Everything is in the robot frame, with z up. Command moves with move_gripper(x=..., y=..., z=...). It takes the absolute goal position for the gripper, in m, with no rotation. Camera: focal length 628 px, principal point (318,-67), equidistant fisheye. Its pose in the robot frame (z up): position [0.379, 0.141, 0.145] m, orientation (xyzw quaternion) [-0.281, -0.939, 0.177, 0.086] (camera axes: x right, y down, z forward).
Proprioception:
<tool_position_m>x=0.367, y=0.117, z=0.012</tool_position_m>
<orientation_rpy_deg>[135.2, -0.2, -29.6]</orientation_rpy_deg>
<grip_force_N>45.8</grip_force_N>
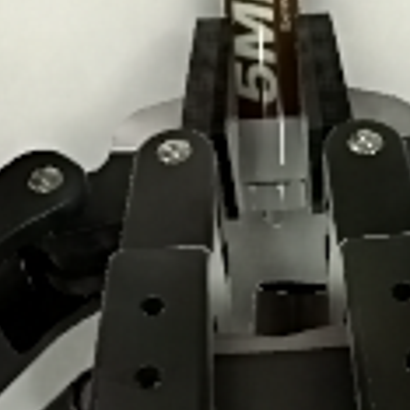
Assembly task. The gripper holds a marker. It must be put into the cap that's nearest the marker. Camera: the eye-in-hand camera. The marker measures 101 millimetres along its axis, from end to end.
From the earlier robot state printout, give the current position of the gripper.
x=0.367, y=0.117, z=0.012
